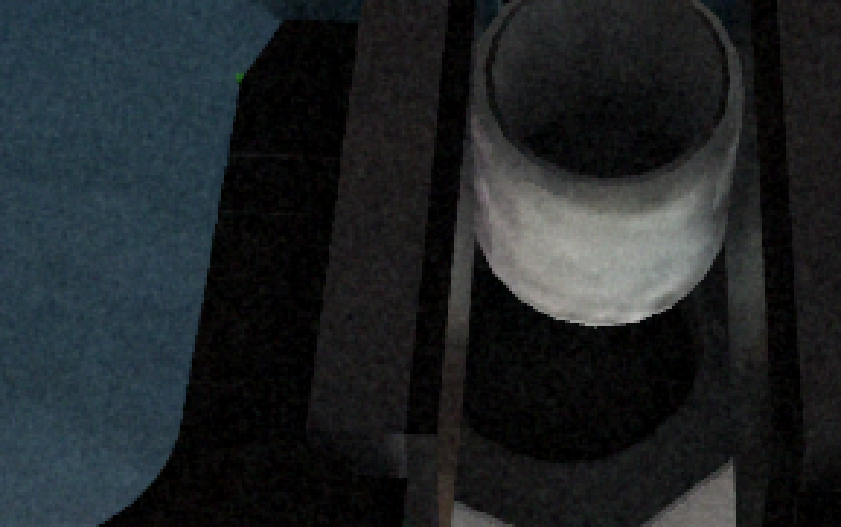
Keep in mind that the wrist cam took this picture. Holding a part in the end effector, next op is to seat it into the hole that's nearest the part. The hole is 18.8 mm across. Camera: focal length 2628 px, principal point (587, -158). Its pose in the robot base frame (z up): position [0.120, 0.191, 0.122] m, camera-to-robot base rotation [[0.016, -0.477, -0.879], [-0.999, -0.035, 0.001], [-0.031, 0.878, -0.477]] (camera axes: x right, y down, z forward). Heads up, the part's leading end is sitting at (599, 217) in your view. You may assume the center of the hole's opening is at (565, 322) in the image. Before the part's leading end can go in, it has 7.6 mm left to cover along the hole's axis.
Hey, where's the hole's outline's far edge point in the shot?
(571, 189)

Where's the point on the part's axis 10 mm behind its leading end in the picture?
(603, 146)

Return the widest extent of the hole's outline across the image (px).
283

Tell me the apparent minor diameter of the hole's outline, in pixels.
270

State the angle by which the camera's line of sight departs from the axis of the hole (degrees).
18

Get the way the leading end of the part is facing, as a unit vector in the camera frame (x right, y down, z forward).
[-0.02, 0.56, 0.83]

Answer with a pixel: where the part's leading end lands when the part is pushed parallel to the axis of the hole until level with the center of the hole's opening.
(597, 256)

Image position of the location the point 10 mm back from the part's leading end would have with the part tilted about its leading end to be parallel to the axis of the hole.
(602, 160)

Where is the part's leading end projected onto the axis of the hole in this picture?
(566, 285)

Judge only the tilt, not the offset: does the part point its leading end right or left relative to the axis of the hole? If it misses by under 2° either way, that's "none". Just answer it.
none

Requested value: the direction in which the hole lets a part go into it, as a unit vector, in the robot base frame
[-1.00, 0.00, 0.00]

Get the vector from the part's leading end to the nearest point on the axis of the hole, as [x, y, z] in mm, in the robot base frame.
[0.0, 2.0, 4.7]

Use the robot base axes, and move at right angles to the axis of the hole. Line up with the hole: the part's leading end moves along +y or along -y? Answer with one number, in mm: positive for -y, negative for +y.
-2.0

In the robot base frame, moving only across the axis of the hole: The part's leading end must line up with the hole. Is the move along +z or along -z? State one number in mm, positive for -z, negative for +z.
-4.7

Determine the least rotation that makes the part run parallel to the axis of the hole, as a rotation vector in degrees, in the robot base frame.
[0, -5, 0]

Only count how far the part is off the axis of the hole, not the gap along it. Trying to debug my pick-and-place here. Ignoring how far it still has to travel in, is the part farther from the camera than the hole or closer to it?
Farther

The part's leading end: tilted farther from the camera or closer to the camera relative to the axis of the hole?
Closer

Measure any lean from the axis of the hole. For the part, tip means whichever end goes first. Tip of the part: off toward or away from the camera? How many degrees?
Toward, 5°
